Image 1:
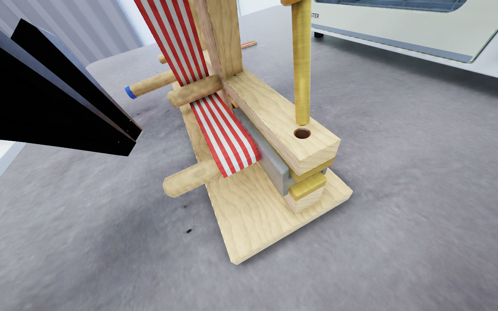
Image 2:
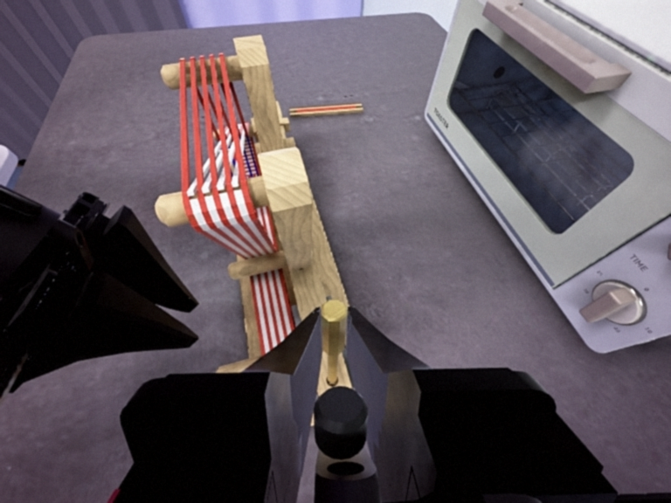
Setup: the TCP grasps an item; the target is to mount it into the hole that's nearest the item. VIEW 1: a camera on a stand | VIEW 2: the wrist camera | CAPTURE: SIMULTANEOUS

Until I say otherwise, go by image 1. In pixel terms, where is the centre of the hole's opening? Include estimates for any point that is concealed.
(302, 132)
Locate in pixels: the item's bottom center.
(302, 124)
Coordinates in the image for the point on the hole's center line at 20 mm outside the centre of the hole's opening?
(305, 94)
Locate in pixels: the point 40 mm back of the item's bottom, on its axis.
(301, 9)
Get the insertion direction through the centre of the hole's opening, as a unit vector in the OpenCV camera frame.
[0.17, 0.63, 0.75]
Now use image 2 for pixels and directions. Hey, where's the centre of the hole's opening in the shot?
(332, 379)
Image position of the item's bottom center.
(332, 378)
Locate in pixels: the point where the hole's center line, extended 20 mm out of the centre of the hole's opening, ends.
(332, 374)
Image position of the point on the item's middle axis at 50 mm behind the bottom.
(333, 338)
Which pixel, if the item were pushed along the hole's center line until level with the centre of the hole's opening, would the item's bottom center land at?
(332, 379)
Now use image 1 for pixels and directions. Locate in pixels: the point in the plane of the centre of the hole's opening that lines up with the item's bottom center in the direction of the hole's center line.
(301, 132)
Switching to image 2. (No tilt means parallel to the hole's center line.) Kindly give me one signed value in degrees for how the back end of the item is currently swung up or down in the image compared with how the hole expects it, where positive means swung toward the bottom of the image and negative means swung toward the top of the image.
-14°
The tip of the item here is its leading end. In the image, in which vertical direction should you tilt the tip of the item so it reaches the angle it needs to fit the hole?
Up
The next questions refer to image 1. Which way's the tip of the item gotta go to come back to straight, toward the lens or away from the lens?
Away
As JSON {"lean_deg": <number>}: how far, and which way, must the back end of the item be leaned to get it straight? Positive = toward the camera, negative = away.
{"lean_deg": 13}
